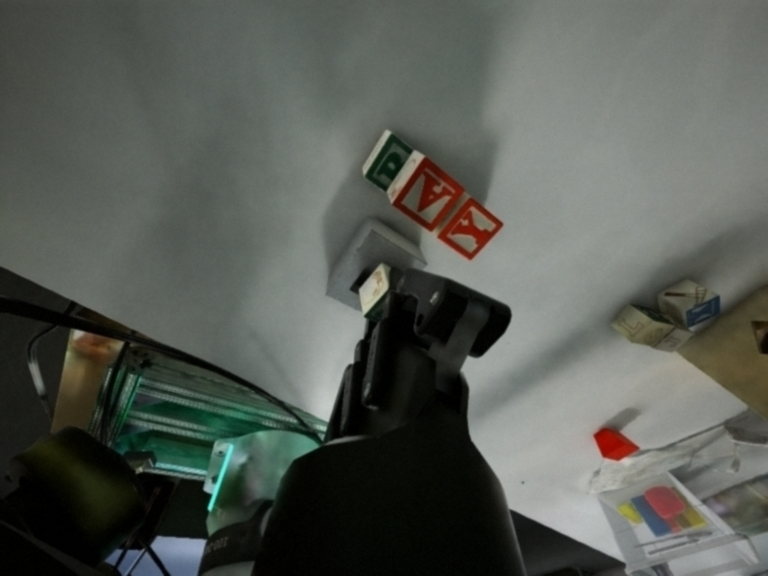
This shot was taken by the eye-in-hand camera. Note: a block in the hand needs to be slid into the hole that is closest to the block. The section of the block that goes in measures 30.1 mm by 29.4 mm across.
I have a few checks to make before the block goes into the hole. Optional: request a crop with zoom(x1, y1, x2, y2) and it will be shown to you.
zoom(300, 220, 440, 360)
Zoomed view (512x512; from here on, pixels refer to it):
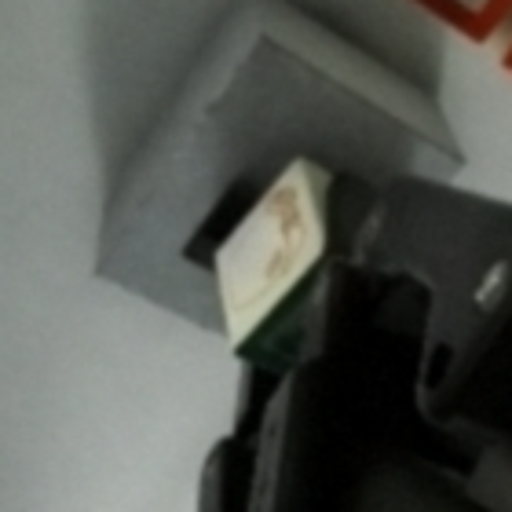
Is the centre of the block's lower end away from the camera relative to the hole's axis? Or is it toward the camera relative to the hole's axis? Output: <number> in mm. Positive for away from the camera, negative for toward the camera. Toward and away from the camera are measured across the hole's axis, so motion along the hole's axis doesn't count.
-1
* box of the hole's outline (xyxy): [178, 143, 384, 317]
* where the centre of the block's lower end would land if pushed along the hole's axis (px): [308, 227]
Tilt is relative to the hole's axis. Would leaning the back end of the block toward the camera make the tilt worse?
No
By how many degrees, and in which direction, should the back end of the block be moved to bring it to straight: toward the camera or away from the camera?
6°, toward the camera
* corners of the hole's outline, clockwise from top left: [259, 143], [384, 215], [300, 317], [178, 255]
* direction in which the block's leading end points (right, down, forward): [-0.19, -0.61, 0.77]
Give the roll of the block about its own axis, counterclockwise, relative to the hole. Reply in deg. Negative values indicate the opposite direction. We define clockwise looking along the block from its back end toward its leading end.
-3
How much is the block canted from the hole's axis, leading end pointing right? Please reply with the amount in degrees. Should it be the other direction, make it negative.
-5
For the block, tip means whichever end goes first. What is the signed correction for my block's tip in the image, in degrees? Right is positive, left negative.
5°
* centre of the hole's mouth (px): [281, 235]
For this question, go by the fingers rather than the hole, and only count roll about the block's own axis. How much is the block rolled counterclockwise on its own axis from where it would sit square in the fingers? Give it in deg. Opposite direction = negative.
-11
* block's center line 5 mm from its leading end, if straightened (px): [312, 247]
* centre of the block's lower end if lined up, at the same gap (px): [282, 242]
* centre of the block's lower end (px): [310, 234]
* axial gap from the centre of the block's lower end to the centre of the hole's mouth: 3 mm
